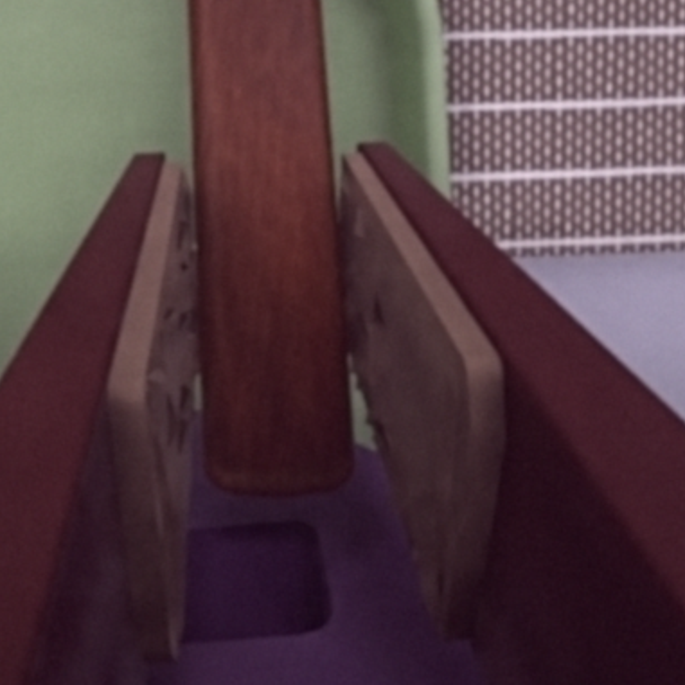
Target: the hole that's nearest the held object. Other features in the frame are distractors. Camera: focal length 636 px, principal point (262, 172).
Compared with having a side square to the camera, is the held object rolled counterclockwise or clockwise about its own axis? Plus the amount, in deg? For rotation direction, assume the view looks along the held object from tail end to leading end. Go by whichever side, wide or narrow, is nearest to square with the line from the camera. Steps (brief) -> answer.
Across its leading end, its midline runs from (217, 486) to (344, 481)
Square to the camera, that would run from (216, 487) to (344, 480)
So it's rolled about 1° clockwise
Answer: Clockwise, 1°
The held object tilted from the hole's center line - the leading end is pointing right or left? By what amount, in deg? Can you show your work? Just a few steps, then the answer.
Leading end at (280, 483)
50 mm back along its center line: (257, 48)
If it were straight, that would be at (244, 43)
The difference has a component of 14.9 px right
At about 8.95 px/mm, that's 14.9 / 8.95 = 1.7 mm
Its tail end leans asin(1.7 / 50) = 2° that way, so its leading end points left
Answer: Left, 2°
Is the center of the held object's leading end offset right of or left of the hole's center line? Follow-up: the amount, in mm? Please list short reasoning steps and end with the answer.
Leading end at (280, 483), hole at (219, 576)
Gap along the axis ≈ 6.5 mm
Pushed straight in, it lands at (285, 537)
Its miss has a component of 68.4 px right
Scale that way ≈ 9.02 px/mm
Offset = 68.4 / 9.02 = 7.6 mm
Answer: Right, 7.6 mm
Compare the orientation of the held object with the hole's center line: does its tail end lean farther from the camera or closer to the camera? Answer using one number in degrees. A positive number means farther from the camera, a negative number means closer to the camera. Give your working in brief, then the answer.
If it were straight, the held object would be seen about 59° from end-on
It's seen about 64° from end-on
Its tail end leans 64 - 59 = 5° farther from the camera, so its leading end points closer to the camera
Answer: 5
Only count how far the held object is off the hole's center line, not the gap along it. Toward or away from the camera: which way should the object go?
Toward the camera
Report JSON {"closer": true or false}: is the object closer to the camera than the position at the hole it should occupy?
{"closer": false}
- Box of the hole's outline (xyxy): [91, 518, 336, 651]
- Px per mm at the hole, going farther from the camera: 6.6
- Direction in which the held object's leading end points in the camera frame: [0.05, 1.00, 0.00]
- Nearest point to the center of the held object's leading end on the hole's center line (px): (214, 519)
